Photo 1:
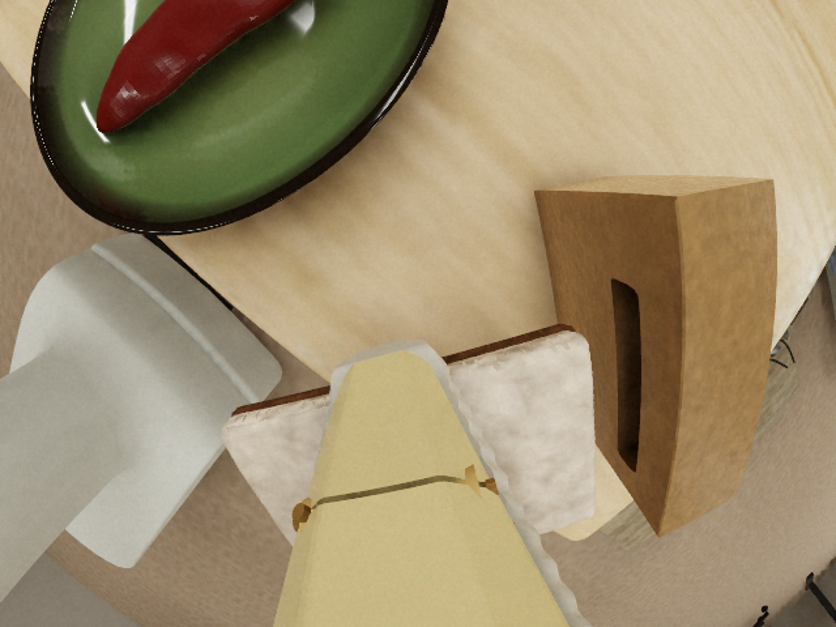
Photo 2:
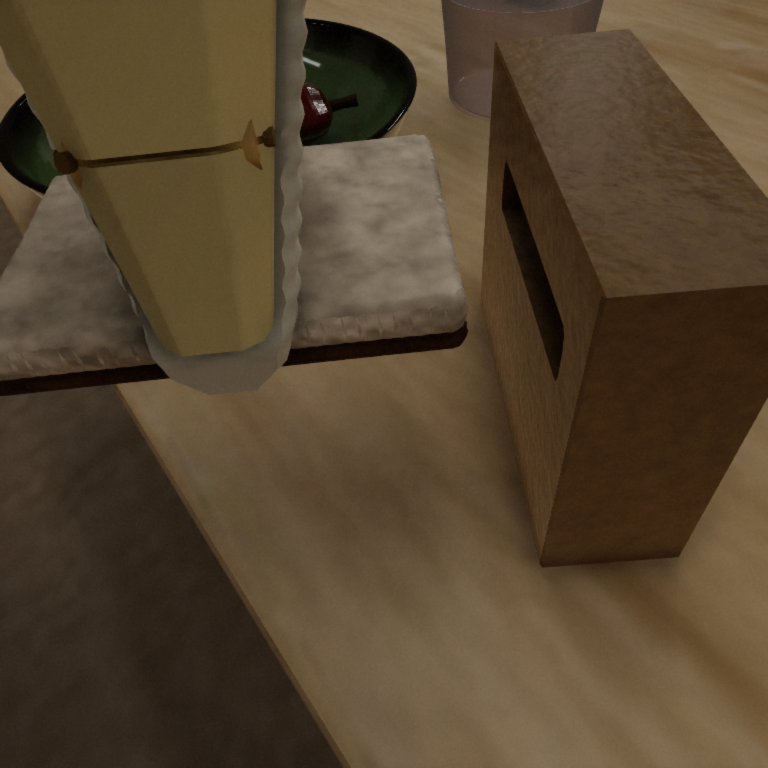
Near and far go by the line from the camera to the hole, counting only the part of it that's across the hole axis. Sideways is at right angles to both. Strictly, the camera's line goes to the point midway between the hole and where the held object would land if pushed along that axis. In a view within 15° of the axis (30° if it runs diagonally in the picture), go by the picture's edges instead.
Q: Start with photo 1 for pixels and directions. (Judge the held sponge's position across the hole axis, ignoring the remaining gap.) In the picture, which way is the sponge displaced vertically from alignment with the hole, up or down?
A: Down

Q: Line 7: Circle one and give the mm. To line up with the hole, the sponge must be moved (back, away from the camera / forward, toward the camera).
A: Back, away from the camera, 8.7 mm
